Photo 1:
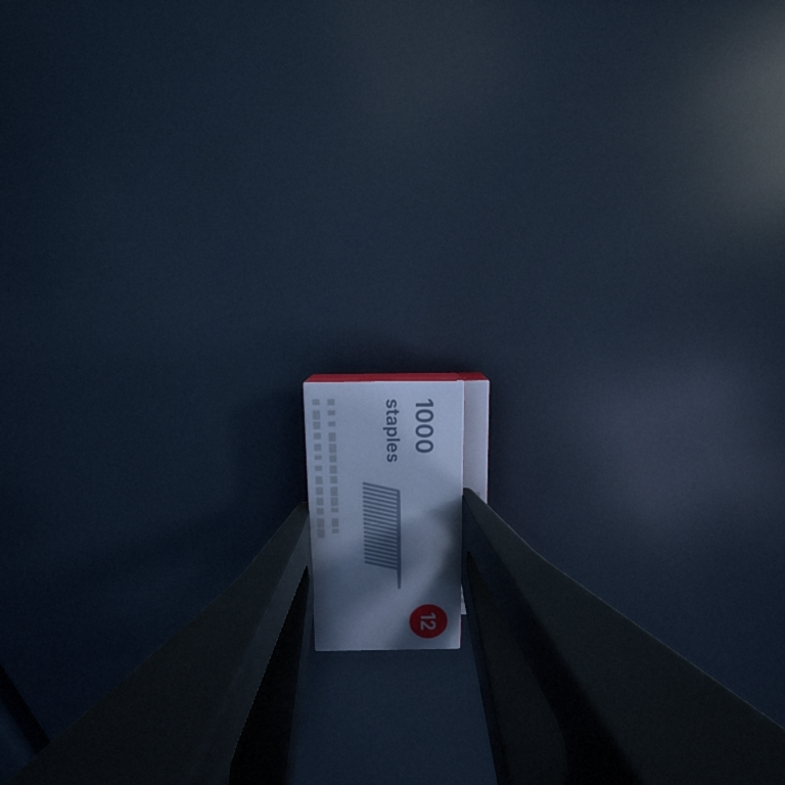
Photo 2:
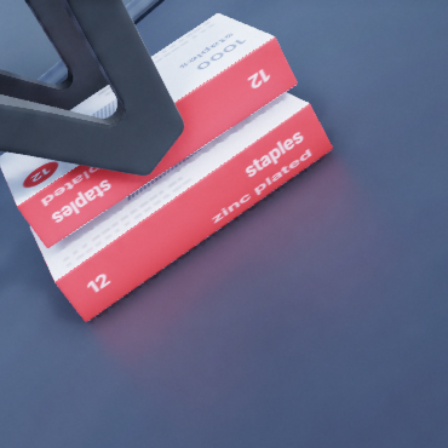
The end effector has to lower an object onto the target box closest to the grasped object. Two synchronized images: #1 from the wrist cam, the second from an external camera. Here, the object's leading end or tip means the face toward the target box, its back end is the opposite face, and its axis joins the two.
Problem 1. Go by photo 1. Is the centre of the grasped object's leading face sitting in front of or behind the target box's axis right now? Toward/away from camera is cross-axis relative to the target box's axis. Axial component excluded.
in front
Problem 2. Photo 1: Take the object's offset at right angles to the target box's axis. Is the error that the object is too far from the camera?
No
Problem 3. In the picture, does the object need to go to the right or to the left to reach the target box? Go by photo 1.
It needs to go to the right.
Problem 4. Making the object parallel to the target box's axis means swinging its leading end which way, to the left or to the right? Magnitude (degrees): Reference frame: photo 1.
1° right
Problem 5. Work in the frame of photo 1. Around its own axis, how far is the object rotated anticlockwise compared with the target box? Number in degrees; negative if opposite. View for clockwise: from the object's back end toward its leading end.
-1
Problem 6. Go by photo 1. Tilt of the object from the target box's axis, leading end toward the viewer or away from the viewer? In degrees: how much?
1° away
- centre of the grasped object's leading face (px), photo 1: [386, 500]
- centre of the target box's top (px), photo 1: [420, 505]
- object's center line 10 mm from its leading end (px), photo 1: [385, 517]
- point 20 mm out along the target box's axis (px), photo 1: [424, 543]
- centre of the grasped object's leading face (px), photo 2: [151, 144]
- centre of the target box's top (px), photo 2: [158, 168]
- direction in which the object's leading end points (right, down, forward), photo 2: [0.48, 0.75, 0.46]
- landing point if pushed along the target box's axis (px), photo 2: [156, 152]
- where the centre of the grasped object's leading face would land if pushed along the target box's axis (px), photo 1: [386, 497]
